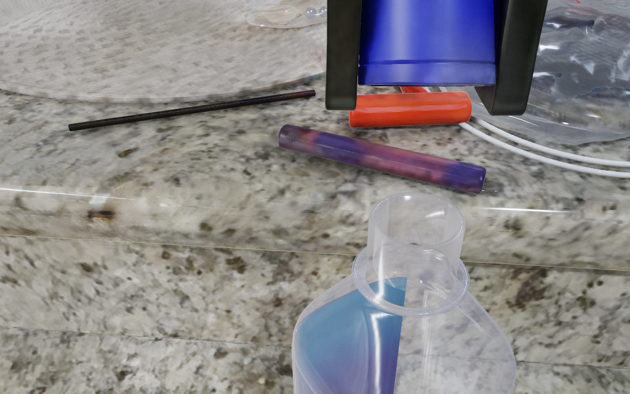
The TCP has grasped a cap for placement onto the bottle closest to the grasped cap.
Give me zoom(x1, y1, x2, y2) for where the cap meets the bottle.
zoom(190, 0, 580, 390)
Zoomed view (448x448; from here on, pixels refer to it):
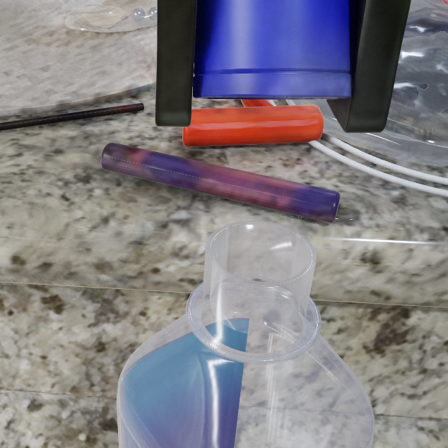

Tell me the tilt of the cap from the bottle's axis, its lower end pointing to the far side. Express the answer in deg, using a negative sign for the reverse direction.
-25

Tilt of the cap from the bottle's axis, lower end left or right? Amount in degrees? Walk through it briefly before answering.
Lower end at (270, 98)
10 mm back along its center line: (273, 45)
If it were straight, that would be at (276, 48)
The difference has a component of 4.4 px left
At about 5.34 px/mm, that's 4.4 / 5.34 = 0.8 mm
Its top leans asin(0.8 / 10) = 5° that way, so its lower end points right
So: Right, 5°

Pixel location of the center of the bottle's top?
(260, 251)

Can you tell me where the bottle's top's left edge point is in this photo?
(205, 244)

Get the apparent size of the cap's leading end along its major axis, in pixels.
159 px

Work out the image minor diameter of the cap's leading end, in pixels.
4 px

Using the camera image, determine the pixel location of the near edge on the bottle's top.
(256, 286)

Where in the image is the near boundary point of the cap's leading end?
(267, 96)

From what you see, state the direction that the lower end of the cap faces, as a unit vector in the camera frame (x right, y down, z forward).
[-0.01, 0.98, 0.18]

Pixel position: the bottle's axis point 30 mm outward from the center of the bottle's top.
(275, 134)

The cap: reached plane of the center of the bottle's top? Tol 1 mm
No

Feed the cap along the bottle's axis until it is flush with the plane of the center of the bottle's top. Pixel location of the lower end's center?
(252, 249)
